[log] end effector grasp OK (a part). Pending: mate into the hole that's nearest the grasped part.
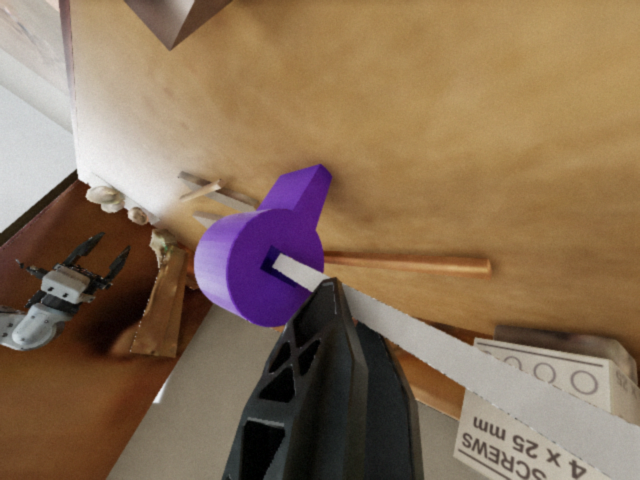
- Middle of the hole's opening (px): (283, 267)
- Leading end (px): (290, 268)
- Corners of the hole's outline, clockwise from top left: (271, 244), (304, 266), (295, 288), (259, 268)
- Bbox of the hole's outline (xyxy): [259, 244, 304, 288]
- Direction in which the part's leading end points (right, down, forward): [-0.58, -0.18, 0.79]
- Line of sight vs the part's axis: 34°
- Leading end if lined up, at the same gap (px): (290, 268)
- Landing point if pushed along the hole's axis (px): (284, 267)
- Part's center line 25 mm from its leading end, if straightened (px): (326, 274)
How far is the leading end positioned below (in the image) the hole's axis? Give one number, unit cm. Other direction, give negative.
0.00
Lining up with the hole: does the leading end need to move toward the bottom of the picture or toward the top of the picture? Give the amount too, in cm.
0.00 cm
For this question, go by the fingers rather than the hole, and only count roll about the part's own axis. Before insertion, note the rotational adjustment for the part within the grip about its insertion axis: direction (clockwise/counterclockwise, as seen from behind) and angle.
Clockwise, 7°
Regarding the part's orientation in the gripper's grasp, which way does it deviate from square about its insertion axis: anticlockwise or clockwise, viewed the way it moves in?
Anticlockwise
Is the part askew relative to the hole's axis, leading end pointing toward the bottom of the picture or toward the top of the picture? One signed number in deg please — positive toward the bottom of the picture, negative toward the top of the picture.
-11
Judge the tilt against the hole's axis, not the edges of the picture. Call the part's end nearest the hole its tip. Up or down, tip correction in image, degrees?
Down 11°
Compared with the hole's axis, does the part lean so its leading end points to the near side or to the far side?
Far side
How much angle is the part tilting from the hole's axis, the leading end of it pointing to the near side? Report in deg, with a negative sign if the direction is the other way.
-6
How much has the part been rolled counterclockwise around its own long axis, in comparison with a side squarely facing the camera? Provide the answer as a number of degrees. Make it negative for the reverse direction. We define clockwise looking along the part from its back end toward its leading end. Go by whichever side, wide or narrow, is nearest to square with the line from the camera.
-2
